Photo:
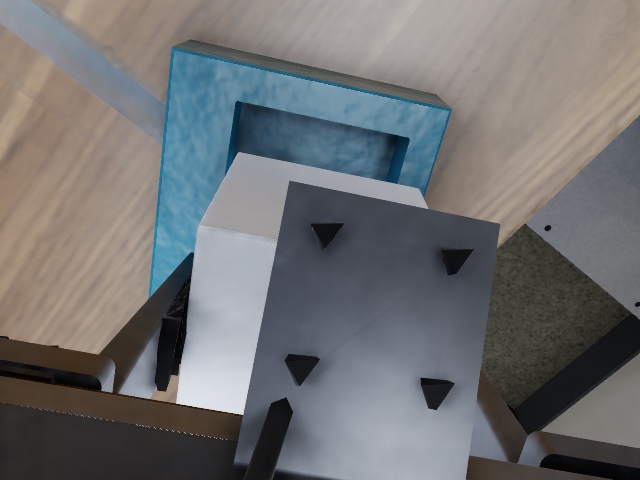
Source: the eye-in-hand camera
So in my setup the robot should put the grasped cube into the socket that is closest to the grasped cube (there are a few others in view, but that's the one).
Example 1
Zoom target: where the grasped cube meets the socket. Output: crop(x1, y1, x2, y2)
crop(110, 0, 500, 390)
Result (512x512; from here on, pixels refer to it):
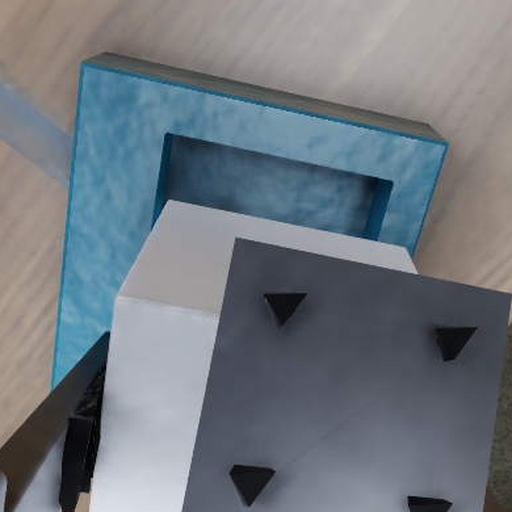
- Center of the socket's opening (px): (258, 264)
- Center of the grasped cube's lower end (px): (264, 330)
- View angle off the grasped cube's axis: 26°
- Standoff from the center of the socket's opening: 30.6 mm
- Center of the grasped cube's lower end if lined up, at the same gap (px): (255, 303)
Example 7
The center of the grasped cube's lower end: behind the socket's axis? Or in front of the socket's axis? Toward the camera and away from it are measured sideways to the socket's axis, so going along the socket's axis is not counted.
Behind
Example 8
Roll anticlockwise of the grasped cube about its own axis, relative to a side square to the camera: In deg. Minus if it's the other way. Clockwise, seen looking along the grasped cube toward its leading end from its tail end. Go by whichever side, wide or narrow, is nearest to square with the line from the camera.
-9
